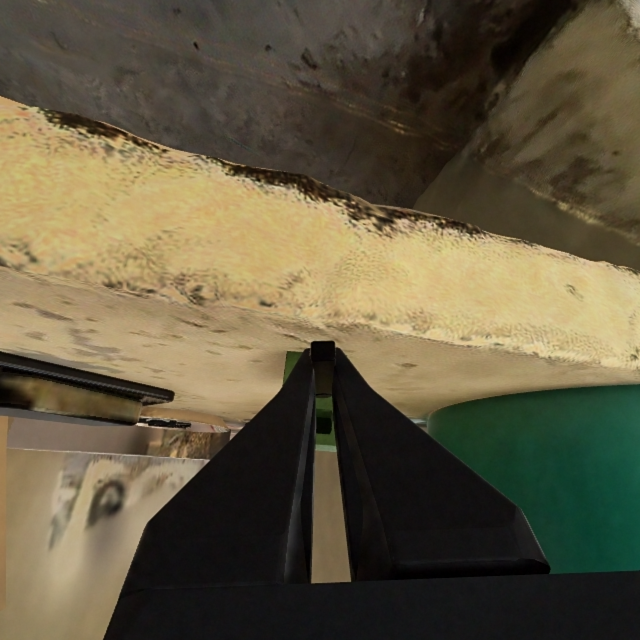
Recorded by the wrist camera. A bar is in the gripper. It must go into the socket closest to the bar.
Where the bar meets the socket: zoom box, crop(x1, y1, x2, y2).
crop(260, 340, 370, 450)
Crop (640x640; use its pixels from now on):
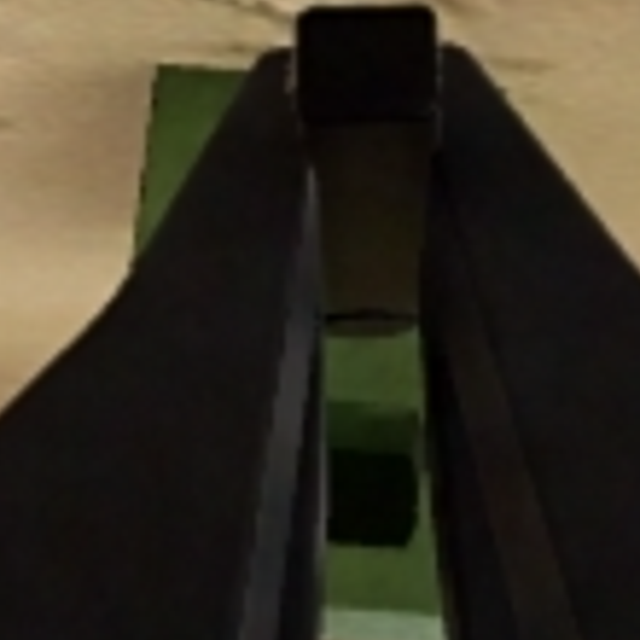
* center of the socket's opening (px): (347,471)
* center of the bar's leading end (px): (373,290)
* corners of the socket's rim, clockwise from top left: (279,394), (426,405), (417,550), (265,538)
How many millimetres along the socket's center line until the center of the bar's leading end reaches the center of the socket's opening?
Hard to tell when looking along the axis: about 22 to 40 mm. A look from the side would help.
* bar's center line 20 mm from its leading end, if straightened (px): (372,215)
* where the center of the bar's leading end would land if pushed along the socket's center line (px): (374,376)
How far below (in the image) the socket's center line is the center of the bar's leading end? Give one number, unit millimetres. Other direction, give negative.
-7.7
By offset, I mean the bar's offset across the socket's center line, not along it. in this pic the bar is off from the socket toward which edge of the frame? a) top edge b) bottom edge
a
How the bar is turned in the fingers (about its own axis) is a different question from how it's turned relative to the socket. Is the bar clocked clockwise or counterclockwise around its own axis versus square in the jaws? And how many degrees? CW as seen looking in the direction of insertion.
0 degrees
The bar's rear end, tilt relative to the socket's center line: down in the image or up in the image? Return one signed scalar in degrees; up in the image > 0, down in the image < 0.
1
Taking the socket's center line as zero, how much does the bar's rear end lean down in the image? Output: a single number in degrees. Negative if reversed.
-1
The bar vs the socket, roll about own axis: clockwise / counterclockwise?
counterclockwise
